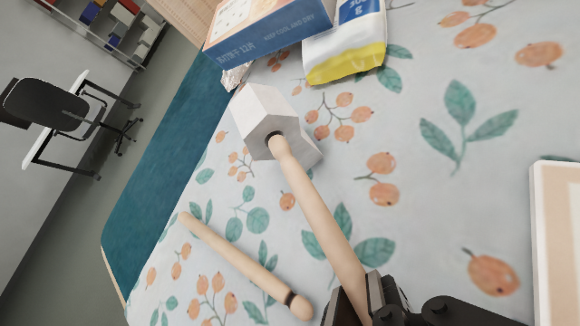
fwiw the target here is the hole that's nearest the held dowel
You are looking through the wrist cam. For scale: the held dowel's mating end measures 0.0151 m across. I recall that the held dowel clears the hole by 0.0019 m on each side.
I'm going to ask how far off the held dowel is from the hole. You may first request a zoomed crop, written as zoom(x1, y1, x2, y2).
zoom(220, 80, 320, 180)
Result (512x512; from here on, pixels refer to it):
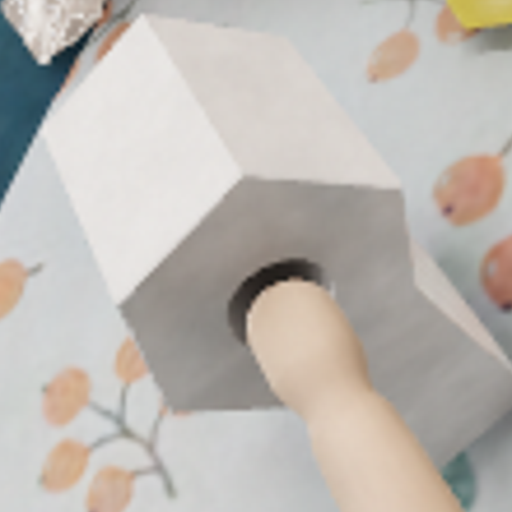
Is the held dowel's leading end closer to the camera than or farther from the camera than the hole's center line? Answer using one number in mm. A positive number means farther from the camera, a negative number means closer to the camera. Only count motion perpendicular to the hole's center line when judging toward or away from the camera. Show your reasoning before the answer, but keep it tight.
Leading end at (274, 291), hole at (281, 306)
Gap along the axis ≈ 4.7 mm
Pushed straight in, it lands at (264, 273)
Its miss has a component of 37.2 px closer to the camera
Scale that way ≈ 4.45 px/mm
Offset = 37.2 / 4.45 = 8.4 mm
Answer: -8.4
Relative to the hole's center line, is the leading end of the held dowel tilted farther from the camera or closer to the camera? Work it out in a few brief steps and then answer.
Leading end at (274, 291)
30 mm back along its center line: (363, 447)
If it were straight, that would be at (351, 423)
The difference has a component of 32.9 px farther from the camera
At about 4.16 px/mm, that's 32.9 / 4.16 = 7.9 mm
Its back end leans asin(7.9 / 30) = 15° that way, so its leading end points closer to the camera
Answer: closer
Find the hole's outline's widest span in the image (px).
115 px
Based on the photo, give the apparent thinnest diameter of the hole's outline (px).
81 px
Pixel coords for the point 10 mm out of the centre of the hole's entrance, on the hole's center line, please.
(303, 344)
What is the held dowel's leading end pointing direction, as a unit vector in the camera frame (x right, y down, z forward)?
[-0.46, -0.81, 0.37]
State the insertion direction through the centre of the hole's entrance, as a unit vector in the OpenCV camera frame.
[-0.40, -0.69, 0.60]
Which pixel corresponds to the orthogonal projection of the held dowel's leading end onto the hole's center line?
(291, 323)
